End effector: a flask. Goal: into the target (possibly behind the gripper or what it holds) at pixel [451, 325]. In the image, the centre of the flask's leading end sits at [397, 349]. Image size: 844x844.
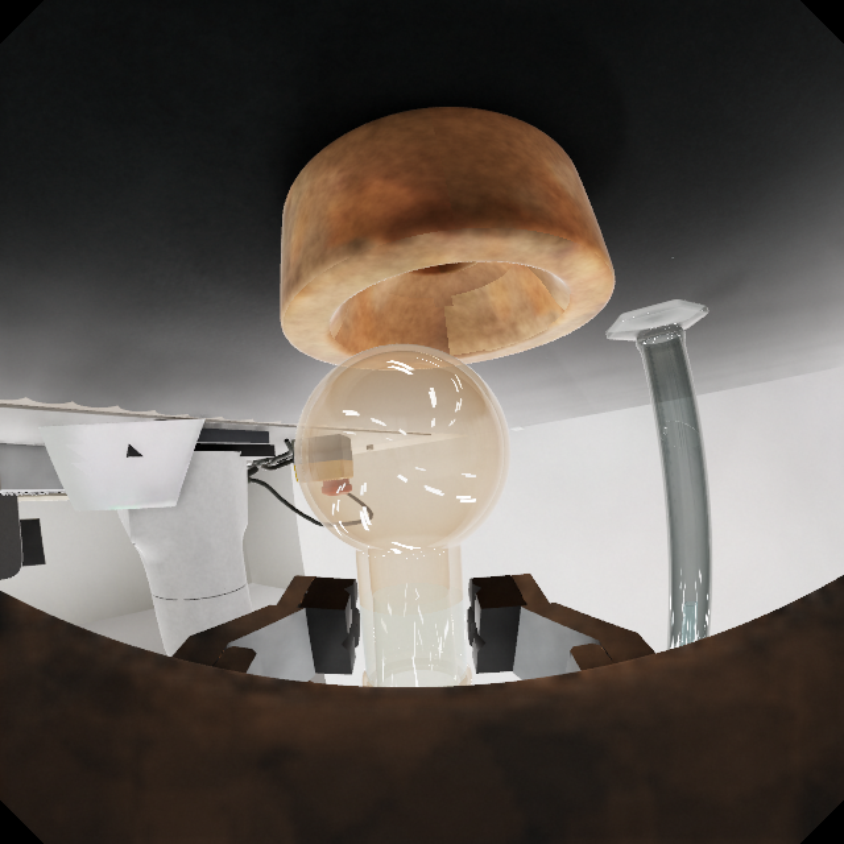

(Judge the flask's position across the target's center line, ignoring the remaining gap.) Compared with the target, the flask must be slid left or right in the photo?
Right
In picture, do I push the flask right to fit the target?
Yes
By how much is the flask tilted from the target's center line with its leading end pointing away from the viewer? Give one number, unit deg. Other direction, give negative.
1
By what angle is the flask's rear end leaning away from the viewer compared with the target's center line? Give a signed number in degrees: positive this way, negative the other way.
-1
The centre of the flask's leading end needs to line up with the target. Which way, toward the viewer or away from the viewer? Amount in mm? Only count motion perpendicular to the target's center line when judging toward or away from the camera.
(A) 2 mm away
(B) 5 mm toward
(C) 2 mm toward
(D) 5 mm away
C
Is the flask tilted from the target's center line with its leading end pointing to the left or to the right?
right
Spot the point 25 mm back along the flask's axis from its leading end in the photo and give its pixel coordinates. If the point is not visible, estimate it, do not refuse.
[402, 455]
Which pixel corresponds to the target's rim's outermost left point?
[332, 342]
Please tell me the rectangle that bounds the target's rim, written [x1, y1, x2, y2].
[328, 263, 570, 361]
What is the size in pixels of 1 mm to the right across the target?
4.2
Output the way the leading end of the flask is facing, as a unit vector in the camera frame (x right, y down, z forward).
[-0.05, -0.99, 0.14]
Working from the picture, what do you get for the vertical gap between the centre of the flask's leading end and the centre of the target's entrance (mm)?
4
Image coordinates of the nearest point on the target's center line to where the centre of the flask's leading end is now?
[454, 339]
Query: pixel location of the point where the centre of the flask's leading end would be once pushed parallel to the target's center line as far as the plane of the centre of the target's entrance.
[396, 335]
